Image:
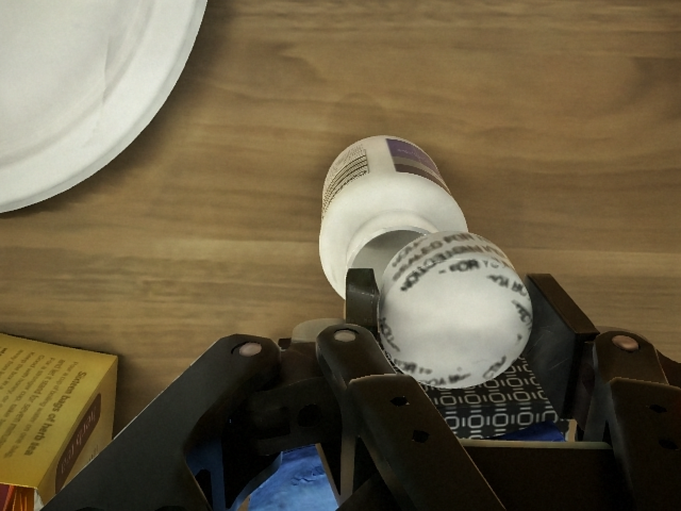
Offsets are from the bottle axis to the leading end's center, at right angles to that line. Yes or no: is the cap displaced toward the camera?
No

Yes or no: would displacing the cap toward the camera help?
Yes

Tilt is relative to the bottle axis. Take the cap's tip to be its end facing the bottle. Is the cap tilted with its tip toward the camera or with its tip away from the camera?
It's tilted 3.0° with its tip toward the camera.

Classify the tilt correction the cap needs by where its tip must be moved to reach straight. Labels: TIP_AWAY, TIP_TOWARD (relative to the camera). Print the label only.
TIP_AWAY

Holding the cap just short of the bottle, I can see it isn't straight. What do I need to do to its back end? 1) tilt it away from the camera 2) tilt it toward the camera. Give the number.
2

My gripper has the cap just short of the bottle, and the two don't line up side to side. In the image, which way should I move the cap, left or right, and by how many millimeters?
Left, 11 mm

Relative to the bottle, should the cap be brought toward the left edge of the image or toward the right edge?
It should be brought toward the left edge.
